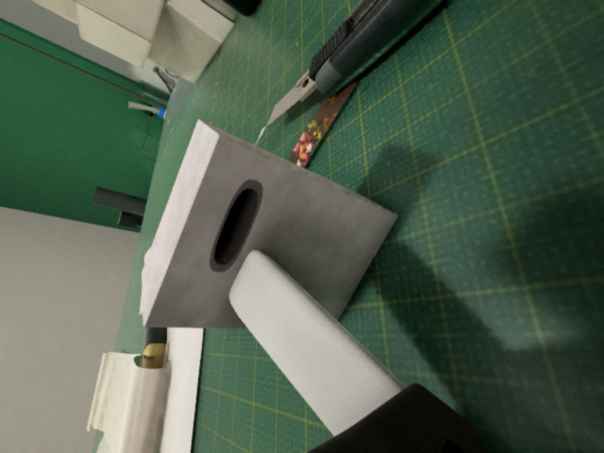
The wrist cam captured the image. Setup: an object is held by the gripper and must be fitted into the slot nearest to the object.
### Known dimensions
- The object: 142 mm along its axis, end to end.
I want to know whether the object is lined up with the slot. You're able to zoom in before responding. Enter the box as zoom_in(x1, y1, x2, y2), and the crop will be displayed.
zoom_in(120, 113, 460, 453)
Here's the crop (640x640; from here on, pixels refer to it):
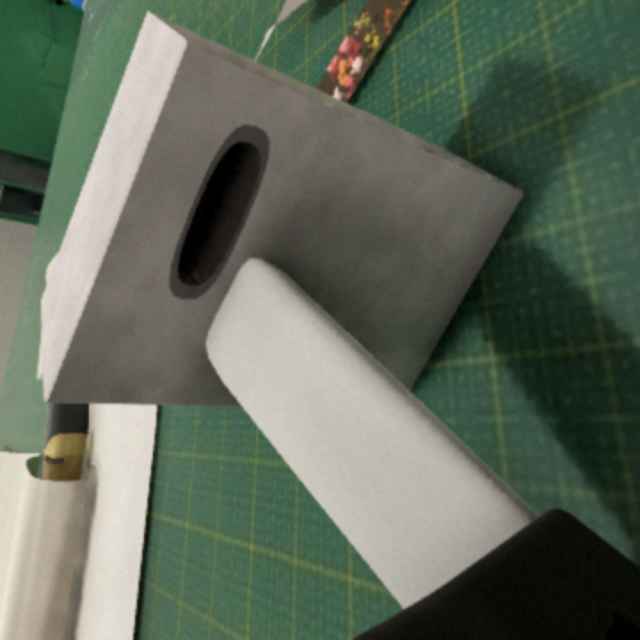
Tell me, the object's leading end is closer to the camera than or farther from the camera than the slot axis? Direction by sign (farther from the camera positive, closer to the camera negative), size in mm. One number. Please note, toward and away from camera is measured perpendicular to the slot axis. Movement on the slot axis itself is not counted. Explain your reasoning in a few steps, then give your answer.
Leading end at [225, 299], slot at [218, 216]
Gap along the axis ≈ 0.8 mm
Pushed straight in, it lands at [224, 296]
Its miss has a component of 72.7 px farther from the camera
Scale that way ≈ 4.78 px/mm
Offset = 72.7 / 4.78 = 15.2 mm
So: +15.2
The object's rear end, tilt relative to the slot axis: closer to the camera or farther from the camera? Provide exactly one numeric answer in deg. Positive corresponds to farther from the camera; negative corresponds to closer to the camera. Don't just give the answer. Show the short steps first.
If it were straight, the object would be seen about 39° from end-on
It's seen about 58° from end-on
Its rear end leans 58 - 39 = 19° farther from the camera, so its leading end points closer to the camera
So: +19
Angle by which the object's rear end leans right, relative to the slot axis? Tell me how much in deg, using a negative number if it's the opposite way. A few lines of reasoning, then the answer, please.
Leading end at [225, 299]
50 mm back along its center line: [442, 536]
If it were straight, that would be at [363, 563]
The difference has a component of 84.9 px right
At about 8.7 px/mm, that's 84.9 / 8.7 = 9.8 mm
Its rear end leans asin(9.8 / 50) = 11° that way, so its leading end points left
So: +11
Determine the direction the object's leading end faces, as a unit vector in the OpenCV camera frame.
[-0.68, -0.55, 0.48]
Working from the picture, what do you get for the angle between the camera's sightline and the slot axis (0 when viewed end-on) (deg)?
31
